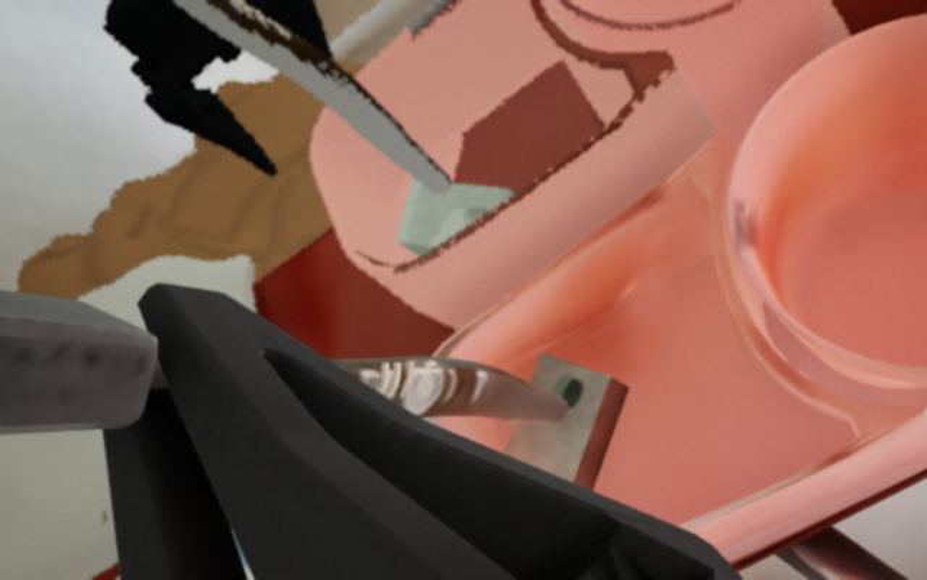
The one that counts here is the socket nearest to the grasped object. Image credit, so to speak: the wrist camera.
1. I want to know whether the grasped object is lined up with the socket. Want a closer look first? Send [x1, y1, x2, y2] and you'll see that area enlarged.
[470, 360, 620, 510]
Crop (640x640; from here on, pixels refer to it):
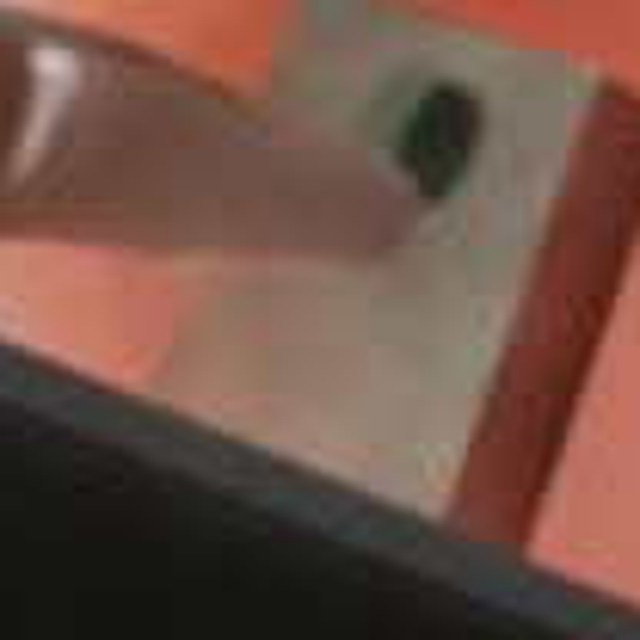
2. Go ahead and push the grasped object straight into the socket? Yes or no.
No. Tilt the grasped object's tail end 3.6 deg toward the top of the picture and 3.0 deg further from the camera, pivoting on its leading end. Move the grasped object 6 mm toward the top of the picture and 5 mm further from the camera. Then guide it straight in.
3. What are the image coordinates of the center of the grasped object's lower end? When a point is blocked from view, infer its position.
[368, 209]
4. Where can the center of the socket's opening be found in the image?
[416, 133]
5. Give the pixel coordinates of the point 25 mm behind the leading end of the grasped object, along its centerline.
[260, 201]
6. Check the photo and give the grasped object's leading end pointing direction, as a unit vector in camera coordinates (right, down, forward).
[0.39, 0.17, 0.91]
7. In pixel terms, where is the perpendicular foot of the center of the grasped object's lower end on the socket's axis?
[341, 102]
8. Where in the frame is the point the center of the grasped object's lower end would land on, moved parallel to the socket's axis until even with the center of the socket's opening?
[442, 233]
